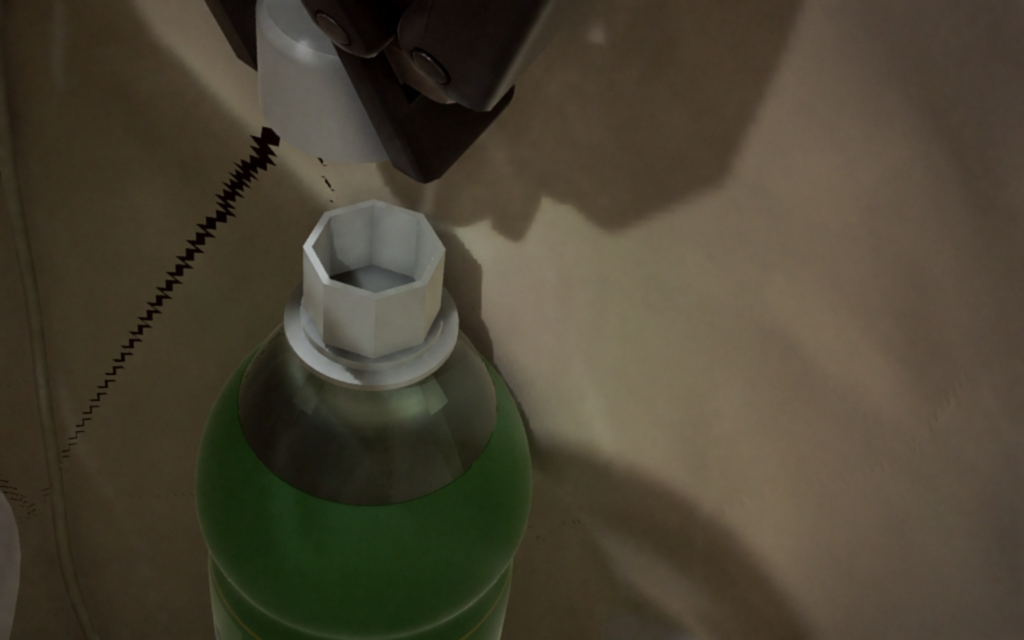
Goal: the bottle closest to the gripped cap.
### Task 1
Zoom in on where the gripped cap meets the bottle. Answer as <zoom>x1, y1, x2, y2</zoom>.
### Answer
<zoom>70, 0, 510, 440</zoom>
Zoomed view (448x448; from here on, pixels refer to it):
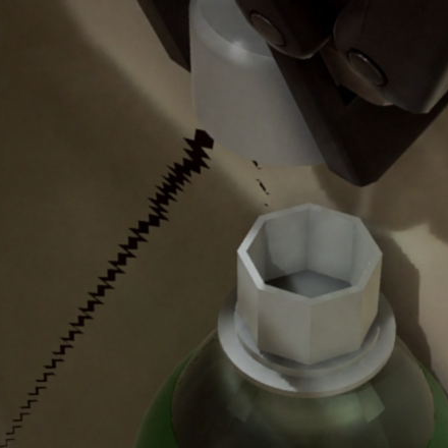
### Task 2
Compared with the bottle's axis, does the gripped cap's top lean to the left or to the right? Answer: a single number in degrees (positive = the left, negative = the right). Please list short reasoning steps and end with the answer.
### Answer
Leading end at (291, 98)
10 mm back along its center line: (292, 47)
If it were straight, that would be at (292, 46)
The difference has a component of 0.0 px to the right
At about 6.77 px/mm, that's 0.0 / 6.77 = 0.0 mm
Its top leans asin(0.0 / 10) = 0° that way
Final answer: 0
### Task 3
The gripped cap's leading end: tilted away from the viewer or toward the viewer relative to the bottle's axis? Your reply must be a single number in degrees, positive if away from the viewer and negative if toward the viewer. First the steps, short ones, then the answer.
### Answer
If it were straight, the gripped cap would be seen about 50° from end-on
It's seen about 49° from end-on
Its top leans 50 - 49 = 1° toward the viewer, so its leading end points away from the viewer
Final answer: 1
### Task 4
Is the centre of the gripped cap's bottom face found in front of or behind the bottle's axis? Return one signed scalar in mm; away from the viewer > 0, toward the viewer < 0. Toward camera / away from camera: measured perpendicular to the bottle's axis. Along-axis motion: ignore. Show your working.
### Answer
Leading end at (291, 98), bottle at (310, 252)
Gap along the axis ≈ 34.7 mm
Pushed straight on, it lands at (286, 257)
Its miss has a component of 6.5 px toward the viewer
Scale that way ≈ 4.16 px/mm
Offset = 6.5 / 4.16 = 1.6 mm
Final answer: -1.6
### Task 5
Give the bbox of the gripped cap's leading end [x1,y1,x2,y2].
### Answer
[192, 36, 388, 166]
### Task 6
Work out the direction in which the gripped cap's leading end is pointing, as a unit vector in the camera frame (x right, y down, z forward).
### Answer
[-0.10, 0.65, 0.75]
